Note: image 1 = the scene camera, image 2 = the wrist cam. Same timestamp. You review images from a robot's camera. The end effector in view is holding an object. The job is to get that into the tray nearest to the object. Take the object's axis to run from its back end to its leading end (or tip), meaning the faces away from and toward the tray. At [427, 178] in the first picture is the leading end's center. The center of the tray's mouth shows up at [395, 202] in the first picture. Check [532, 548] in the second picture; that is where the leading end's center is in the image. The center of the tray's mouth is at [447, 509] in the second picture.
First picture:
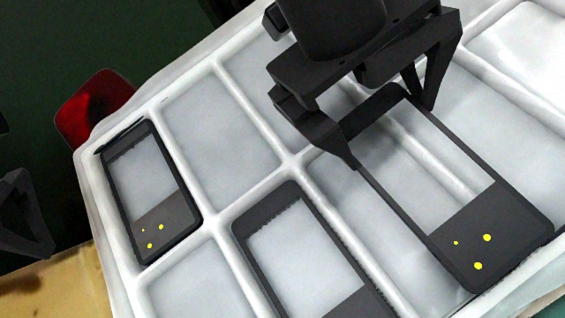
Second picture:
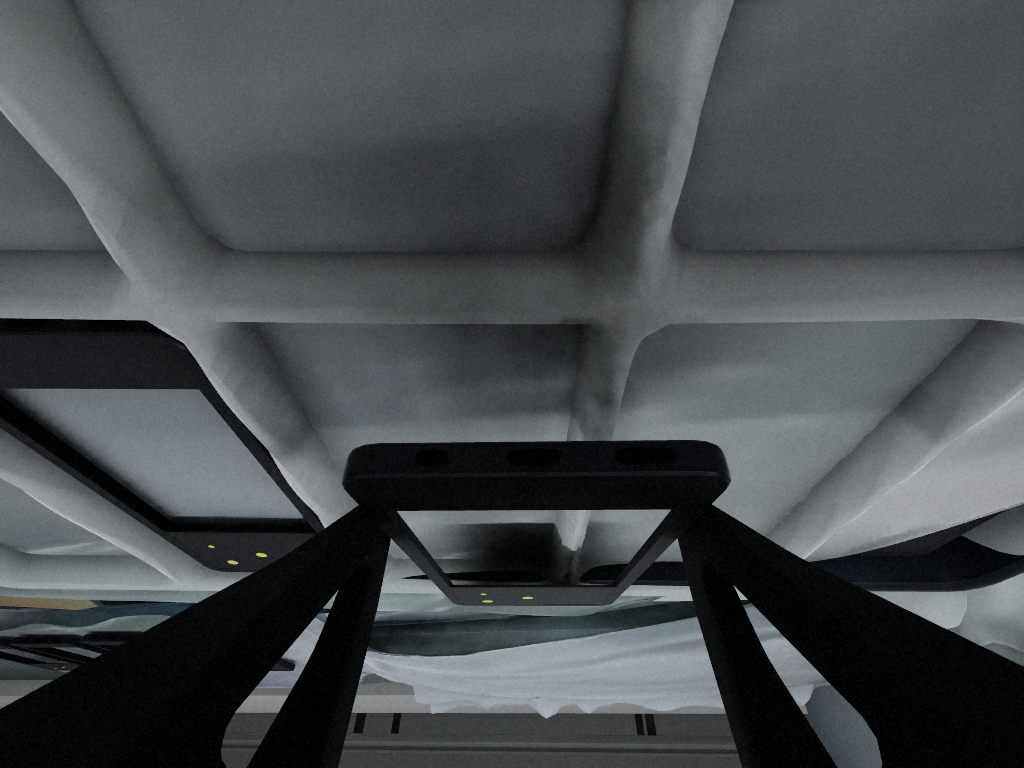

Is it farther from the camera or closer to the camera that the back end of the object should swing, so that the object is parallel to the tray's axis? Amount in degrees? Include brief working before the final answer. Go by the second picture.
If it were straight, the object would be seen about 69° from end-on
It's seen about 76° from end-on
Its back end leans 76 - 69 = 7° farther from the camera, so its leading end points closer to the camera
Final answer: 7° closer
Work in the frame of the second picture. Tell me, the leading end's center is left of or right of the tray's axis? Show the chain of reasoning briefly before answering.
Leading end at [532, 548], tray at [447, 509]
Gap along the axis ≈ 12.5 mm
Pushed straight in, it lands at [531, 513]
Its miss has a component of 84.0 px right
Scale that way ≈ 2.81 px/mm
Offset = 84.0 / 2.81 = 29.9 mm
Final answer: right
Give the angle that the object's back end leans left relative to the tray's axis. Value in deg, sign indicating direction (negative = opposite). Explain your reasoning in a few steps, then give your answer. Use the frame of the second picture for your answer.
Leading end at [532, 548]
10 mm back along its center line: [532, 580]
If it were straight, that would be at [532, 579]
The difference has a component of 0.4 px right
At about 3.06 px/mm, that's 0.4 / 3.06 = 0.1 mm
Its back end leans asin(0.1 / 10) = 1° that way, so its leading end points left
Final answer: -1
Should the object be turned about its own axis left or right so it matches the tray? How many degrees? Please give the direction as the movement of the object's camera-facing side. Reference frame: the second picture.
1° right
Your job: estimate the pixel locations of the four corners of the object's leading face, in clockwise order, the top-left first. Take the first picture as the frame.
[324, 135], [392, 82], [556, 231], [472, 299]
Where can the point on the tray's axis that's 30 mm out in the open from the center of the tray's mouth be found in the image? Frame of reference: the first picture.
[394, 191]
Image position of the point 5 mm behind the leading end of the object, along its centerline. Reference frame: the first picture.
[428, 176]
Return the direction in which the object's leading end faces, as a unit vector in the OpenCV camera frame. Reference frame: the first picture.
[0.22, 0.31, 0.92]
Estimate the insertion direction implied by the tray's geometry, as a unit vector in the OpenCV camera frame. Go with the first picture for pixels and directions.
[0.30, 0.40, 0.87]
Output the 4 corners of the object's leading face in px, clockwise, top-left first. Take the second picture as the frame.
[336, 442], [735, 438], [609, 590], [455, 590]
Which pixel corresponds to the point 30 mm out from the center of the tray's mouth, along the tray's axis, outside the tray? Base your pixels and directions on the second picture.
[437, 600]
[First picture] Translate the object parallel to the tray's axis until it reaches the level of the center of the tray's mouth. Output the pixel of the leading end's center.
[426, 183]
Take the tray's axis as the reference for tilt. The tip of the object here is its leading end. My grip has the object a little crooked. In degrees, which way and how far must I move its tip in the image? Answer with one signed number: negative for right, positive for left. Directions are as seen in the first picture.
-5°
